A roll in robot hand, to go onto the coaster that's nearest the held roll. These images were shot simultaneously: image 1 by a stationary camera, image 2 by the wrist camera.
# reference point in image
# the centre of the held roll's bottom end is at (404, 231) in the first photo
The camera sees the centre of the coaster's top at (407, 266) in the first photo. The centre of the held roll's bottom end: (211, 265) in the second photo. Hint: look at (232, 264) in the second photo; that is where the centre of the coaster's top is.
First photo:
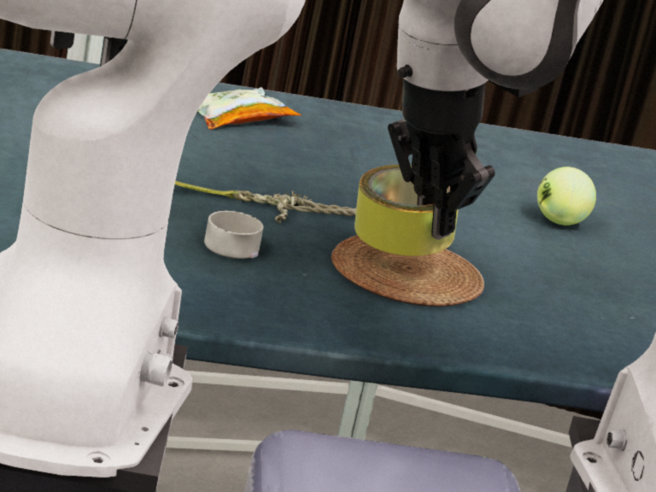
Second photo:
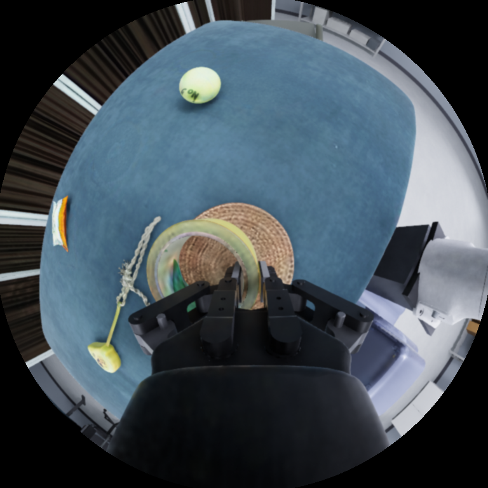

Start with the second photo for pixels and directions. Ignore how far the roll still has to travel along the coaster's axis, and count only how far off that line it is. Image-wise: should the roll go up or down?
Down
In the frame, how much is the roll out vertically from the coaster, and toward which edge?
3.6 mm, toward the top edge
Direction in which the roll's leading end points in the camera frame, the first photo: [-0.09, 0.87, 0.49]
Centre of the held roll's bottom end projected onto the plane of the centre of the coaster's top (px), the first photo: (398, 257)
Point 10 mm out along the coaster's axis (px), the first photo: (410, 257)
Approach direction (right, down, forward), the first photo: [-0.19, 0.90, 0.40]
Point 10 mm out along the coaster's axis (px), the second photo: (231, 266)
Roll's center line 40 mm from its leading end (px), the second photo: (200, 278)
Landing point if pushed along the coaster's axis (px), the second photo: (216, 261)
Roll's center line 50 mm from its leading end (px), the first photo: (410, 187)
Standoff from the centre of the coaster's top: 29.6 mm
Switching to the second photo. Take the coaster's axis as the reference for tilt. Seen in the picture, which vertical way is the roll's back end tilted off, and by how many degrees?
Down, 8°
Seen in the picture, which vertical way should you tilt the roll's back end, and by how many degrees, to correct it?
Up, 8°
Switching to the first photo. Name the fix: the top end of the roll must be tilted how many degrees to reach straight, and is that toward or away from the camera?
7 degrees away from the camera
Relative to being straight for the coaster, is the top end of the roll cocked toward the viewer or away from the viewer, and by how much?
Toward the viewer, 7°
